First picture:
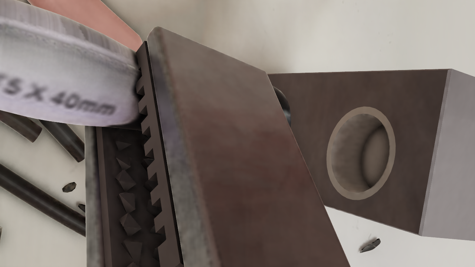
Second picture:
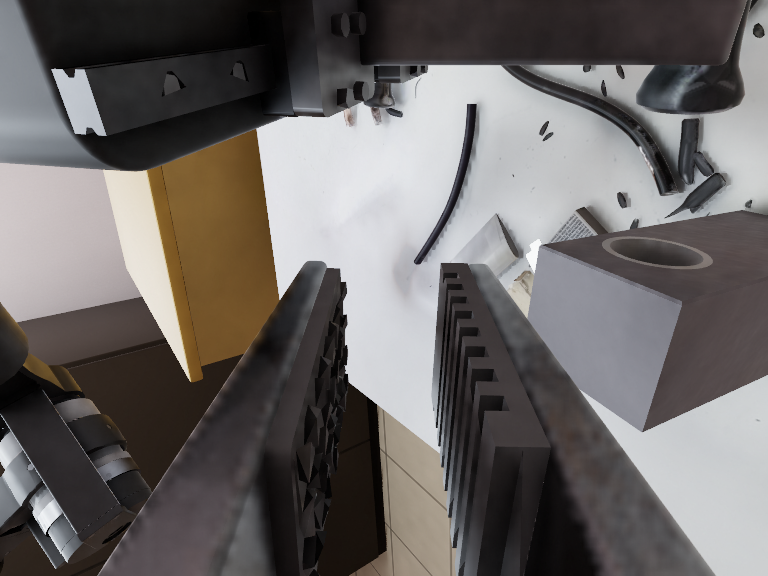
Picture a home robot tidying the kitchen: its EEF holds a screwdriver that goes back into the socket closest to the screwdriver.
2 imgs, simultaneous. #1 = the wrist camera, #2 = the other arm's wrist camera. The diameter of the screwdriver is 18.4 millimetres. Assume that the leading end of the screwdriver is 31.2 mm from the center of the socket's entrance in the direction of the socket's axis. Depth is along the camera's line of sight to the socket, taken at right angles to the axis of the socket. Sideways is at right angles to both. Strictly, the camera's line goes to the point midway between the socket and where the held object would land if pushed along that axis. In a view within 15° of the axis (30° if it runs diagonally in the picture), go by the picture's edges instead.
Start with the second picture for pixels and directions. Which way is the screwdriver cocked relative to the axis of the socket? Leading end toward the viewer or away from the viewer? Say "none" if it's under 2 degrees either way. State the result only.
Away

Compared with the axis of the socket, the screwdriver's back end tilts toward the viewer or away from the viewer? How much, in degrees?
Toward, 8.3 degrees

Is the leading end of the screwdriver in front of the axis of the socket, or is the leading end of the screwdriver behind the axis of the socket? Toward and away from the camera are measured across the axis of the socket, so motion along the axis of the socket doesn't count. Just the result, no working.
In front

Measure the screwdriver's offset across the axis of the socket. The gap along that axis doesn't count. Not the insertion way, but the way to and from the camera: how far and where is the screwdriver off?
4 mm too close to the camera

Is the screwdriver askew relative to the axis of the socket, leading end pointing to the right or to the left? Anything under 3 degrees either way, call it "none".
none
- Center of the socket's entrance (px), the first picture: (358, 152)
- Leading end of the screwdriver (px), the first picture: (263, 130)
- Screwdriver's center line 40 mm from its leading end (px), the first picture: (78, 77)
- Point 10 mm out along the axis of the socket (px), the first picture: (327, 146)
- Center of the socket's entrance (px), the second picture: (654, 251)
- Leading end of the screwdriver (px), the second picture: (684, 108)
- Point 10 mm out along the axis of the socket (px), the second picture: (666, 209)
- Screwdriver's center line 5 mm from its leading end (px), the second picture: (690, 81)
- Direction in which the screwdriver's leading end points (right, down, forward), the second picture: [0.08, 0.86, 0.50]
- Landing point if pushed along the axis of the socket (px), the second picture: (645, 254)
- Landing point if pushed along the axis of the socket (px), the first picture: (371, 151)

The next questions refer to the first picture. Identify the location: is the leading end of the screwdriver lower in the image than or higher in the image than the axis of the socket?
Higher

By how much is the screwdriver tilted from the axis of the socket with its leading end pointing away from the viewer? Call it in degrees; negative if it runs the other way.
7.7

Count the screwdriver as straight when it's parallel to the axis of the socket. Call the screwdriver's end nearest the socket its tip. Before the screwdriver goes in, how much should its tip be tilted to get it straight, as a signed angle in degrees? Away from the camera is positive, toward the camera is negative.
-7.7°
